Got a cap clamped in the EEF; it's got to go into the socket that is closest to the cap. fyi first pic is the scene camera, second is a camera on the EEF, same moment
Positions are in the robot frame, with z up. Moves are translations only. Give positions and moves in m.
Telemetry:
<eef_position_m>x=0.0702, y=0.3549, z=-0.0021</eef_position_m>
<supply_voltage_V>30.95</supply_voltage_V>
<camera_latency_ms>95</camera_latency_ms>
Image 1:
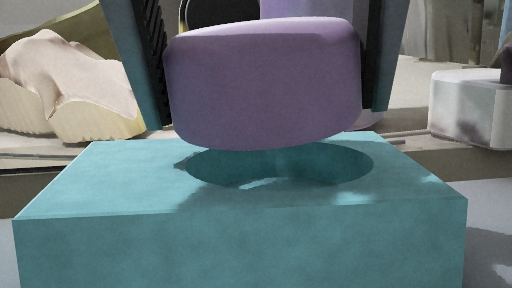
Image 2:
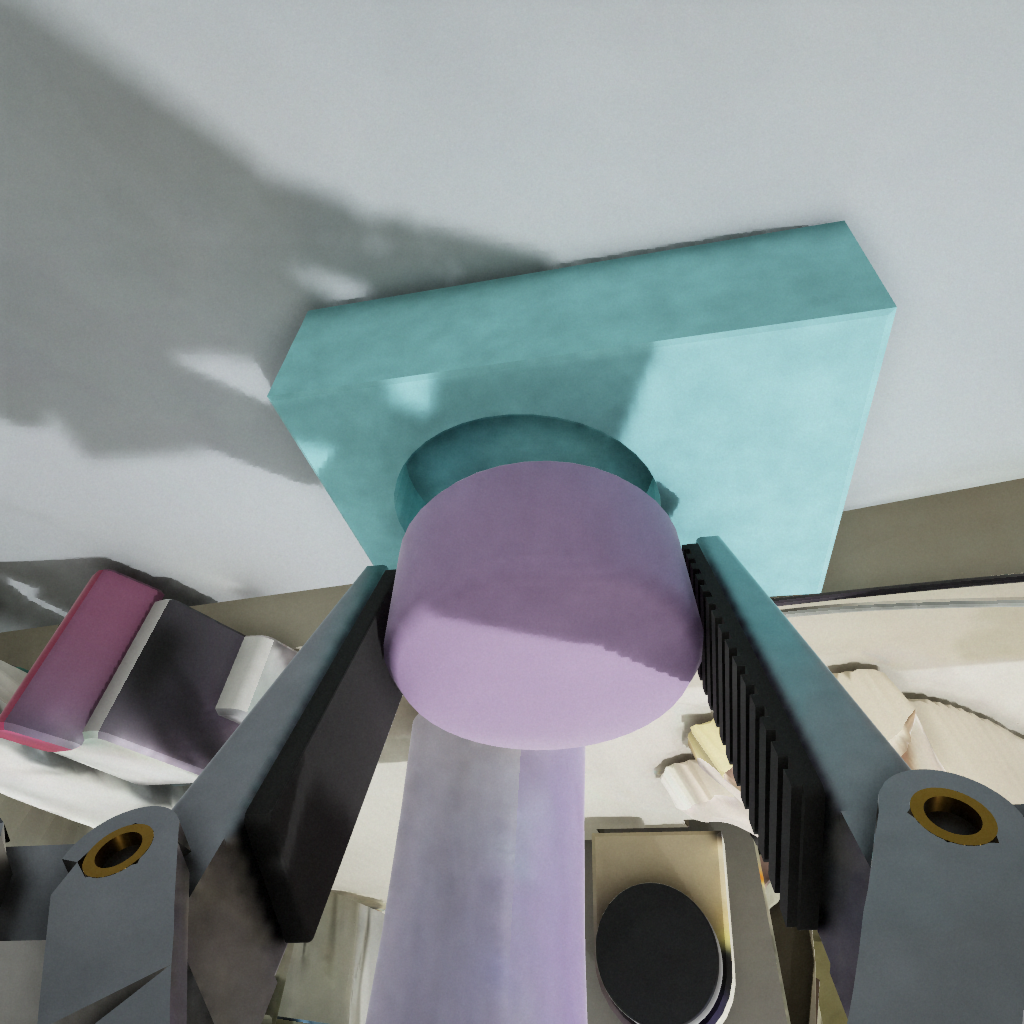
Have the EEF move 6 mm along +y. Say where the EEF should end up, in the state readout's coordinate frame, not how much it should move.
x=0.0702, y=0.3609, z=-0.0021

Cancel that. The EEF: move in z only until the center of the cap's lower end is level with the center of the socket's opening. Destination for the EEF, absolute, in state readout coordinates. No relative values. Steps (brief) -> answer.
Now at x=0.0702, y=0.3549, z=-0.0021
Move by x=0.0000, y=0.0000, z=-0.0129
x: 0.0702 + 0.0000 = 0.0702
y: 0.3549 + 0.0000 = 0.3549
z: -0.0021 - 0.0129 = -0.0150
=> x=0.0702, y=0.3549, z=-0.0150
